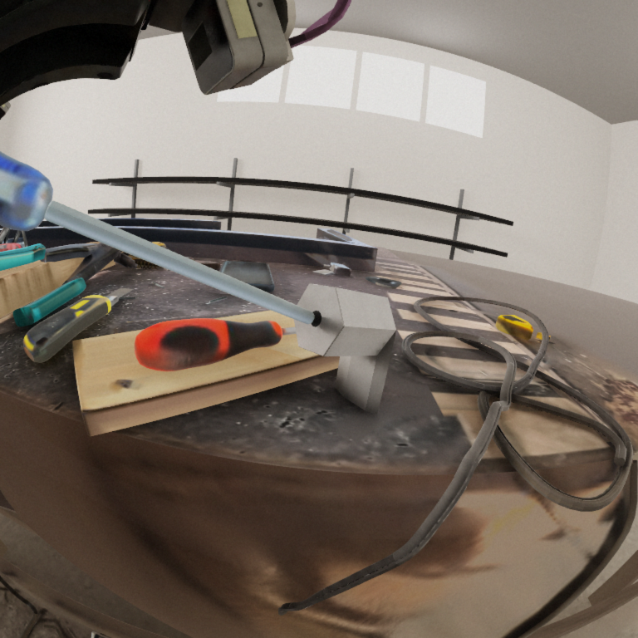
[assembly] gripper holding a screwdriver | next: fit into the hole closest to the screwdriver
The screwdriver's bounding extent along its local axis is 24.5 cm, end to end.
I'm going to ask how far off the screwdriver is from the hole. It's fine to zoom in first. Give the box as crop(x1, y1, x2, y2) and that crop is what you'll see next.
crop(270, 290, 370, 390)
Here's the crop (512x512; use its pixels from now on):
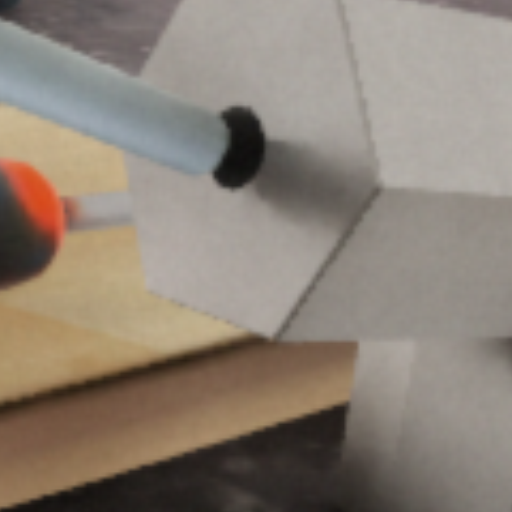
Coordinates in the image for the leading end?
[210, 148]
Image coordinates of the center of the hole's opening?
[235, 147]
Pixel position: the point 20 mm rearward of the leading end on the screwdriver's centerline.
[54, 82]
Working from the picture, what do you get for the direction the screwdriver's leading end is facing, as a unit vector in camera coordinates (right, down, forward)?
[0.71, 0.31, 0.64]
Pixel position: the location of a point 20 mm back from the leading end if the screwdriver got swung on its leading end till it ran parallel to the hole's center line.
[49, 133]
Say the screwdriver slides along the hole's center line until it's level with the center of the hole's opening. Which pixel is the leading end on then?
[235, 150]
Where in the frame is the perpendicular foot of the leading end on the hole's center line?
[210, 145]
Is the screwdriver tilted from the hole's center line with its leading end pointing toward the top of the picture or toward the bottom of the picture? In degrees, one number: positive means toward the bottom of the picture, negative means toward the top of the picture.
13.9
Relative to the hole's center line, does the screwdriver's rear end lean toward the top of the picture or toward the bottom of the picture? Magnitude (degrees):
up, 13.9°
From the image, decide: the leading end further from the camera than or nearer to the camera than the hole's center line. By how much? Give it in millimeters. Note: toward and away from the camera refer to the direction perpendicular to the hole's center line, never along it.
0 mm
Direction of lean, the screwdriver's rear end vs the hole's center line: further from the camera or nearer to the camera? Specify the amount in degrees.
further, 1.9°
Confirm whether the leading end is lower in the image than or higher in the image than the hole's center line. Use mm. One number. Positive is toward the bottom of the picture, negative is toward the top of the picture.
0
